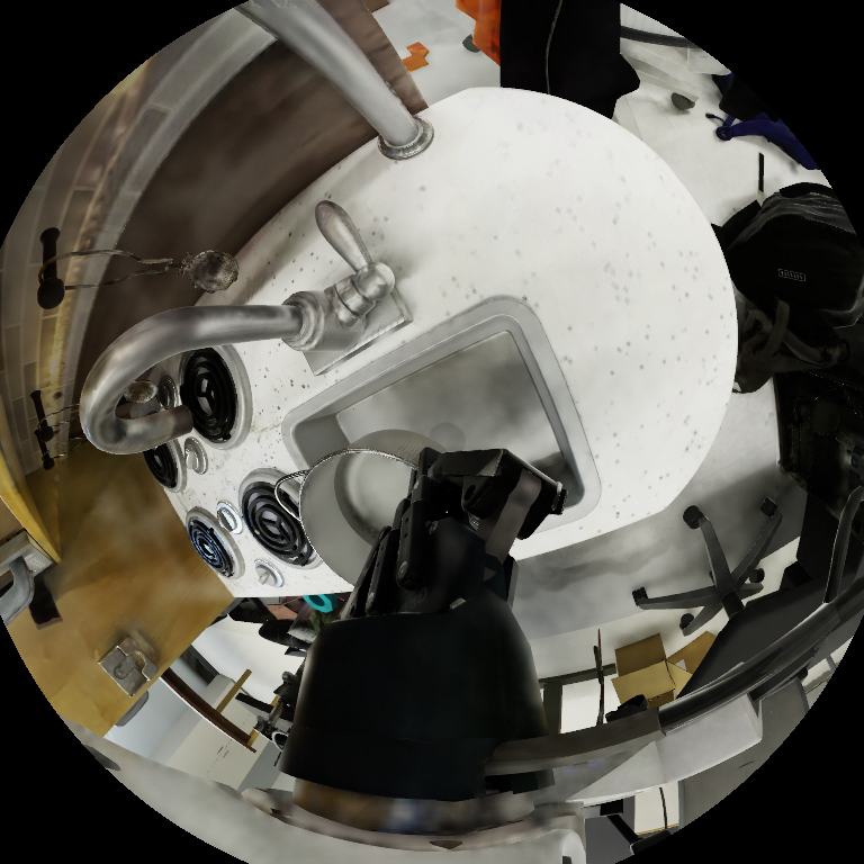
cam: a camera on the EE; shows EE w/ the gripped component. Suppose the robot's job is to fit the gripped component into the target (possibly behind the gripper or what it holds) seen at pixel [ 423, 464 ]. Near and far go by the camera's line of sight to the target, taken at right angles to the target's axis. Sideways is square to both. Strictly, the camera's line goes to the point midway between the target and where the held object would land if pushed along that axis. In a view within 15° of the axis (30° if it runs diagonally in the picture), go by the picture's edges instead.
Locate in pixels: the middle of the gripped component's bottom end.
[405, 493]
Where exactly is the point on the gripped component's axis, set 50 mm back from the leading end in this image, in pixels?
[383, 527]
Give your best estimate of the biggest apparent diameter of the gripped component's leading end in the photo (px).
125 px
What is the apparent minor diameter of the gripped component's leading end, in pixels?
101 px
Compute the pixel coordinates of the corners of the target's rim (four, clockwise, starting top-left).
[286, 428], [511, 308], [588, 501], [367, 561]
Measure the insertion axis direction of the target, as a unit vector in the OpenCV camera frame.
[0.25, -0.32, 0.91]
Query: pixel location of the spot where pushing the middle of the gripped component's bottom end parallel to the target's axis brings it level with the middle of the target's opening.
[409, 488]
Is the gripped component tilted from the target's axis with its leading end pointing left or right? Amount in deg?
0°
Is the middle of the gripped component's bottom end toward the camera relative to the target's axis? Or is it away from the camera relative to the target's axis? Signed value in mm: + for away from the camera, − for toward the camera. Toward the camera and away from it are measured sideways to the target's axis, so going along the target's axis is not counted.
27.7
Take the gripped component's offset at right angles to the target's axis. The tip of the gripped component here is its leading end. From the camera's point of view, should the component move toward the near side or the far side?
Toward the near side.
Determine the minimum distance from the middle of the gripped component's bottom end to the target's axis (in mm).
27.7 mm
